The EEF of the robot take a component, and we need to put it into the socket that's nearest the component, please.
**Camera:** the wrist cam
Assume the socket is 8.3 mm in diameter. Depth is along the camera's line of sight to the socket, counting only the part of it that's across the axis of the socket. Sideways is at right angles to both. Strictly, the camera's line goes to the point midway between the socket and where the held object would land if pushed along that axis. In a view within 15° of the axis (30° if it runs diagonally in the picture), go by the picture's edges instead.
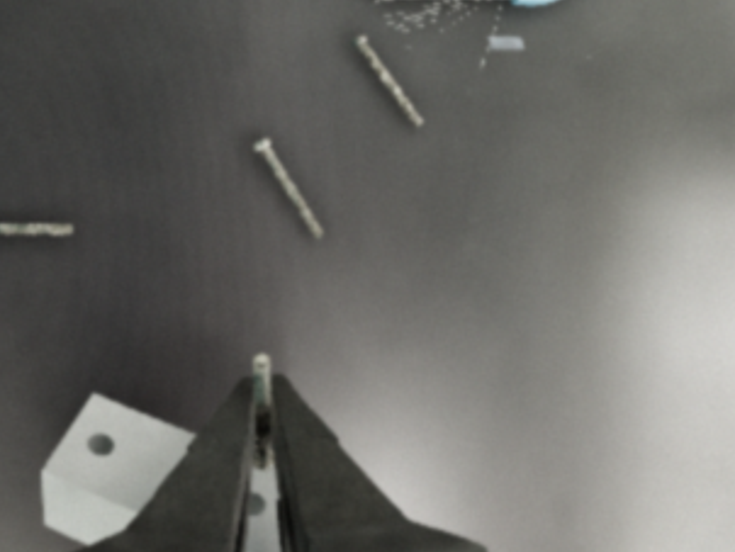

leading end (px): (263, 463)
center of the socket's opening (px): (252, 503)
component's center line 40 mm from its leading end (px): (261, 366)
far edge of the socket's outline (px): (257, 493)
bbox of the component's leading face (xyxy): [251, 453, 276, 473]
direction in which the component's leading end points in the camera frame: [0.01, 0.84, 0.55]
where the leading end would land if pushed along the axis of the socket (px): (250, 491)
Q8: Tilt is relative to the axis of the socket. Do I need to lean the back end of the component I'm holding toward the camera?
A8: No.
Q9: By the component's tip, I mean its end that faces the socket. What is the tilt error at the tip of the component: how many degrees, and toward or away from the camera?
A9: 7° away from the camera
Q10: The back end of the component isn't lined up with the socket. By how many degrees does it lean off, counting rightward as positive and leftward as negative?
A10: -14°
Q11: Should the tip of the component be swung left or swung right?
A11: It should be swung left.
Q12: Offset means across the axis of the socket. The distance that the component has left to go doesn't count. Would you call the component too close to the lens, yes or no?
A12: No
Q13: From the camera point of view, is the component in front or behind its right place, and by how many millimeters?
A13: Behind, 4 mm
